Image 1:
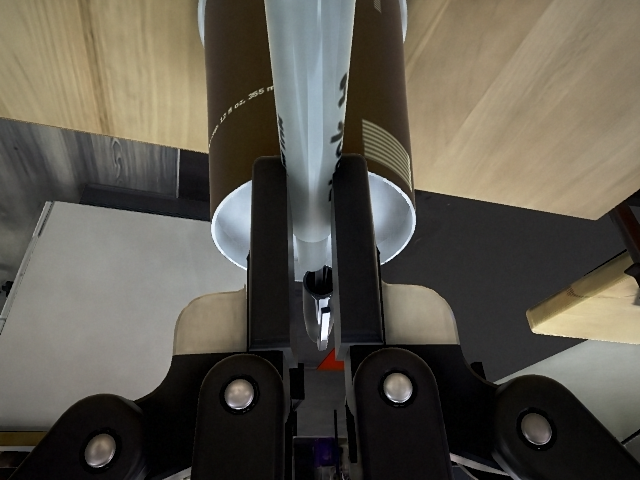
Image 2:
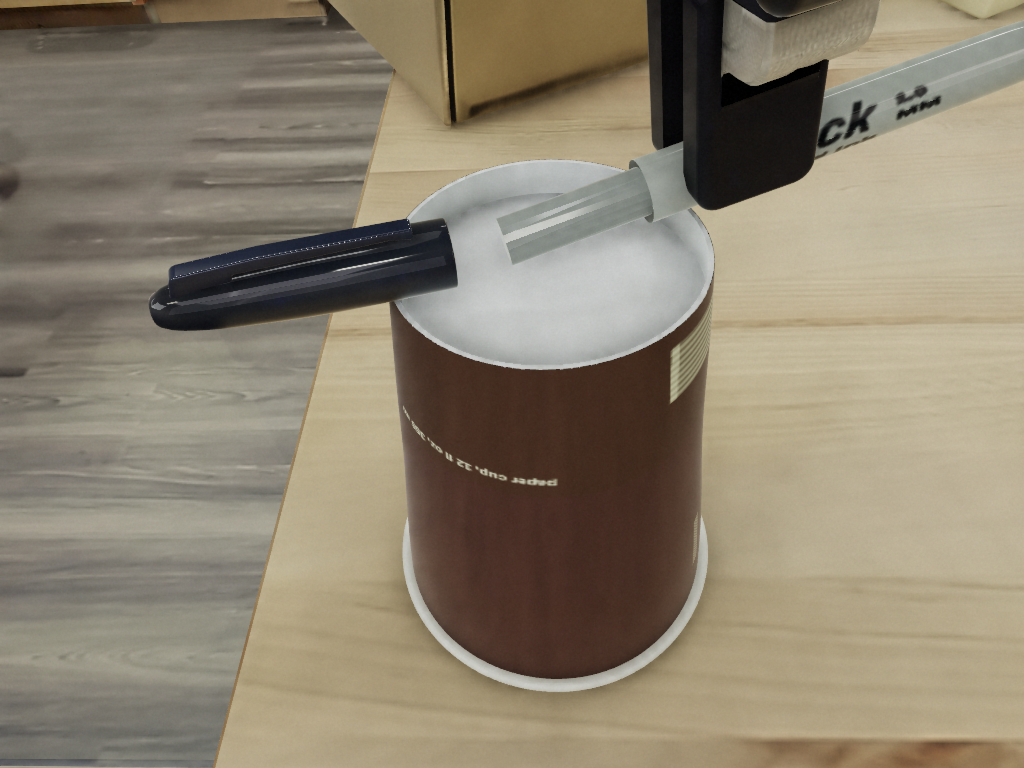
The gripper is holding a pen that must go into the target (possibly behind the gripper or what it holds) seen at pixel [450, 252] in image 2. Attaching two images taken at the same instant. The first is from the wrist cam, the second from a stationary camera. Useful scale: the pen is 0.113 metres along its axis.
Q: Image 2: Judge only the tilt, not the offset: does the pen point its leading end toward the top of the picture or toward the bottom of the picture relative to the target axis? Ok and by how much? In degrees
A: 9° down
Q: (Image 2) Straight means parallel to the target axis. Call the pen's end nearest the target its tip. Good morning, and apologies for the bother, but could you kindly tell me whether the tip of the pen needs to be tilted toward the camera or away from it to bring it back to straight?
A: Toward
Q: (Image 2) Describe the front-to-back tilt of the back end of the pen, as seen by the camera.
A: Leaning toward the camera
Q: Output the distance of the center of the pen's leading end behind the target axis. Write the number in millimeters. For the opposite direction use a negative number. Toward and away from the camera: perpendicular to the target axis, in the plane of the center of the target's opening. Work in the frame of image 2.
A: 4.1
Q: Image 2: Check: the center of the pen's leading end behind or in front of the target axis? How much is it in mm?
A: 4.1 mm behind
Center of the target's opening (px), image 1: [321, 280]
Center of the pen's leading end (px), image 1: [312, 258]
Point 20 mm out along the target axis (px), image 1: [323, 247]
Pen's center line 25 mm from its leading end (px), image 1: [311, 223]
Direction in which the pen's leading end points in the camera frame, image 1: [-0.01, 0.39, 0.92]
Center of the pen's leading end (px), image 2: [504, 242]
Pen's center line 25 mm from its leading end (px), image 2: [632, 194]
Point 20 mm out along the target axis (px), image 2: [560, 230]
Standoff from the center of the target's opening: 10.2 mm
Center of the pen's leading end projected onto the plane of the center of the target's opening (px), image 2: [449, 253]
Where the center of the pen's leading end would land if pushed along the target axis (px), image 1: [311, 274]
